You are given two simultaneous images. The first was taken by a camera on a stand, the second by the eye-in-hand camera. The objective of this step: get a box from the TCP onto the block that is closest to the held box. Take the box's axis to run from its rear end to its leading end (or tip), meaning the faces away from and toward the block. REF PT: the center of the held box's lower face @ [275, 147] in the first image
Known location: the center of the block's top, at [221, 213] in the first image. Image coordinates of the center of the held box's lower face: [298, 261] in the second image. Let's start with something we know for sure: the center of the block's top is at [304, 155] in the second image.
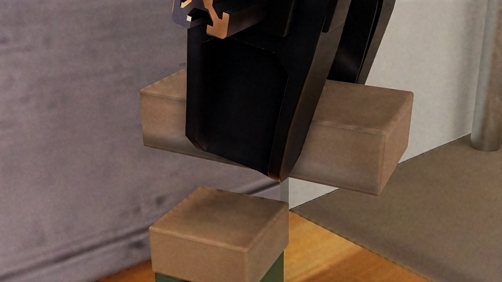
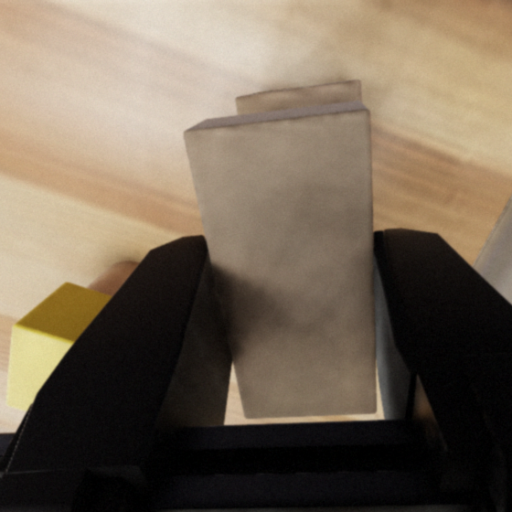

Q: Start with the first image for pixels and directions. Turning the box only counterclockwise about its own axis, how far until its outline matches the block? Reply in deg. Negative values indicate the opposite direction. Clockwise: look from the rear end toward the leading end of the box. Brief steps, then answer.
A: Across its leading end, its midline runs from [173, 127] to [394, 170]
Matched to the block, that would run from [172, 128] to [395, 170]
So it's rolled about 1° clockwise
So: 1

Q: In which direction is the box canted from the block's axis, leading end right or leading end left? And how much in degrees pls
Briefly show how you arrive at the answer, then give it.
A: Leading end at [275, 147]
10 mm back along its center line: [276, 109]
If it were straight, that would be at [275, 109]
The difference has a component of 1.0 px right
At about 4.14 px/mm, that's 1.0 / 4.14 = 0.2 mm
Its rear end leans asin(0.2 / 10) = 1° that way, so its leading end points left
So: 1° left

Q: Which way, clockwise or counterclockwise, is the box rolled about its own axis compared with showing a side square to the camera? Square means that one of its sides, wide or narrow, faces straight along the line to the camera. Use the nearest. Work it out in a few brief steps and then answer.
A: Across its leading end, its midline runs from [173, 127] to [394, 170]
Square to the camera, that would run from [156, 144] to [396, 150]
So it's rolled about 23° clockwise
So: Clockwise

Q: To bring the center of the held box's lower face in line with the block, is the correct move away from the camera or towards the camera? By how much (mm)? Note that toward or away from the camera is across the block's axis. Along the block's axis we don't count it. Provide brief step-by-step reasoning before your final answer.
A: Leading end at [275, 147], block at [221, 213]
Gap along the axis ≈ 23.6 mm
Pushed straight on, it lands at [275, 231]
Its miss has a component of 18.9 px towards the camera
Scale that way ≈ 1.78 px/mm
Offset = 18.9 / 1.78 = 10.6 mm
So: 10.6 mm away

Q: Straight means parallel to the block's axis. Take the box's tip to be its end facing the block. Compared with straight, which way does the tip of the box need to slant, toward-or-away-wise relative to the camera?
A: Toward the camera

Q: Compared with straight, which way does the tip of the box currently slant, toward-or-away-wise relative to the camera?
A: Away from the camera

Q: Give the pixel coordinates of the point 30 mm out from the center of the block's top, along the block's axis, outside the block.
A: [217, 111]

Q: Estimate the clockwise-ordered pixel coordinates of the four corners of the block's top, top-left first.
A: [145, 227], [200, 184], [291, 201], [247, 250]

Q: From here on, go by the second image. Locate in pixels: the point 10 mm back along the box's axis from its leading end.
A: [296, 283]

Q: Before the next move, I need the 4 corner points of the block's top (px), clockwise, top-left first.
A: [232, 96], [363, 78], [368, 209], [253, 222]

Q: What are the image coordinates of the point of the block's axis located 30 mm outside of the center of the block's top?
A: [303, 181]

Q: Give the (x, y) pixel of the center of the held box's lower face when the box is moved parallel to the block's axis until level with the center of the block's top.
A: [299, 227]
